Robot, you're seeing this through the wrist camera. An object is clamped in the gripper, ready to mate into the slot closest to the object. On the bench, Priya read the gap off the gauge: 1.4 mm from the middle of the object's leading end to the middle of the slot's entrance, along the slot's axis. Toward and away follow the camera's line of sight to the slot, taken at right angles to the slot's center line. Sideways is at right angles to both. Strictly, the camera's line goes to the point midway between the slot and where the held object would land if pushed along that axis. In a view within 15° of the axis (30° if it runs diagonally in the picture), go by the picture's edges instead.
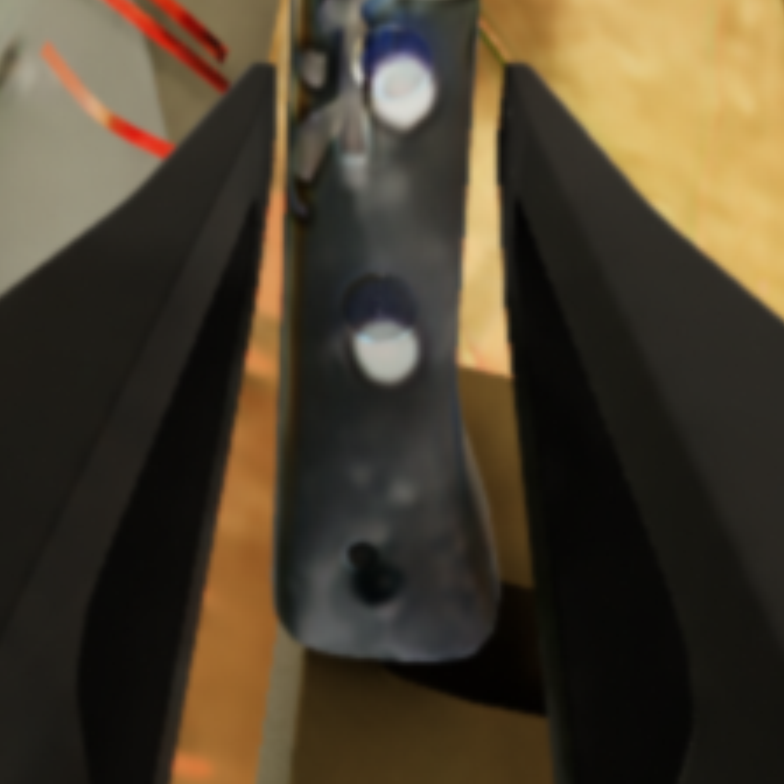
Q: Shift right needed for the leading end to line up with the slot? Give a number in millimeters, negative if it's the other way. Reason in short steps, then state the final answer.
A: Leading end at [365, 624], slot at [489, 638]
Gap along the axis ≈ 1.4 mm
Pushed straight in, it lands at [363, 633]
Its miss has a component of 129.2 px left
Scale that way ≈ 8.14 px/mm
Offset = 129.2 / 8.14 = 15.9 mm
So: +15.9
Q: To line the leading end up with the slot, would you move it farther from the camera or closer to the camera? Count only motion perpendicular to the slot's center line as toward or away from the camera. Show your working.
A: Leading end at [365, 624], slot at [489, 638]
Gap along the axis ≈ 1.4 mm
Pushed straight in, it lands at [363, 633]
Its miss has a component of 63.7 px closer to the camera
Scale that way ≈ 8.12 px/mm
Offset = 63.7 / 8.12 = 7.8 mm
So: Farther
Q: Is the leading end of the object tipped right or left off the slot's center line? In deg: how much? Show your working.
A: Leading end at [365, 624]
50 mm back along its center line: [418, 289]
If it were straight, that would be at [443, 298]
The difference has a component of 26.3 px left
At about 8.29 px/mm, that's 26.3 / 8.29 = 3.2 mm
Its back end leans asin(3.2 / 50) = 4° that way, so its leading end points right
So: Right, 4°
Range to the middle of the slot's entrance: 17.3 cm
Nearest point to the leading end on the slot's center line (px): [491, 630]
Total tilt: 4°
